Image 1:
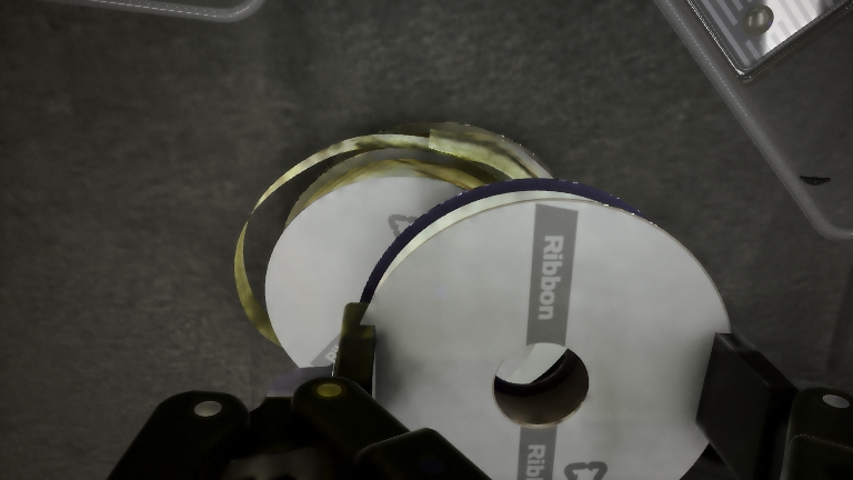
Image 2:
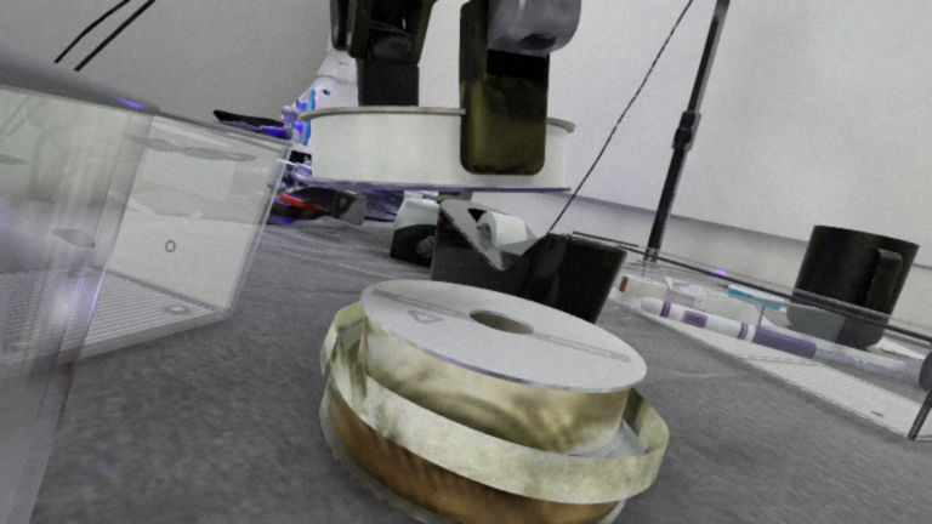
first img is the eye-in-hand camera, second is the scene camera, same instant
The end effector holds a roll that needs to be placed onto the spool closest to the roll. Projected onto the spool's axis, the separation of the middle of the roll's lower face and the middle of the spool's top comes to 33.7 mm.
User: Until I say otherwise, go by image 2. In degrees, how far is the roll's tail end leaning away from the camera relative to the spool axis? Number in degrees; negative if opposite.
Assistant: -3

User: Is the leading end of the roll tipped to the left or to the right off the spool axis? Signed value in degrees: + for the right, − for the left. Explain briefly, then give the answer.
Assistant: Leading end at (439, 186)
10 mm back along its center line: (440, 154)
If it were straight, that would be at (446, 155)
The difference has a component of 6.1 px to the left
At about 3.14 px/mm, that's 6.1 / 3.14 = 1.9 mm
Its tail end leans asin(1.9 / 10) = 11° that way, so its leading end points to the right
=> 11

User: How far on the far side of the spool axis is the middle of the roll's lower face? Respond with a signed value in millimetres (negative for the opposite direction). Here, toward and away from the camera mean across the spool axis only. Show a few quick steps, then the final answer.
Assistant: Image 2: leading end at (439, 186), spool at (501, 320)
Image 1: leading end at (525, 345), spool at (405, 306)
Let g be the gap along the axis, d the offset away from image 2's camera, and s the offset to the right in image 2
s ≈ -28.3 mm
In image 2 it looks 36.4 mm out along the axis: 0.97 g + 0.25 d + 0.03 s = 36.4
In image 1 it looks 29.7 mm across the axis (right is positive): 0.87 d - 0.49 s = 29.7
Solving: g = 33.7 mm, d = 18.2 mm
=> 18.2
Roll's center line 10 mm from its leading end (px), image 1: (532, 365)
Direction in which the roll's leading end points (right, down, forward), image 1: [-0.04, -0.32, 0.95]
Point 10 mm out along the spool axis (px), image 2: (510, 288)
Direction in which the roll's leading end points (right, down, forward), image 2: [-0.04, 0.98, 0.20]
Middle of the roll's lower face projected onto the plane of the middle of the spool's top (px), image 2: (417, 285)
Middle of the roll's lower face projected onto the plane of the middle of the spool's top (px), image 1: (514, 271)
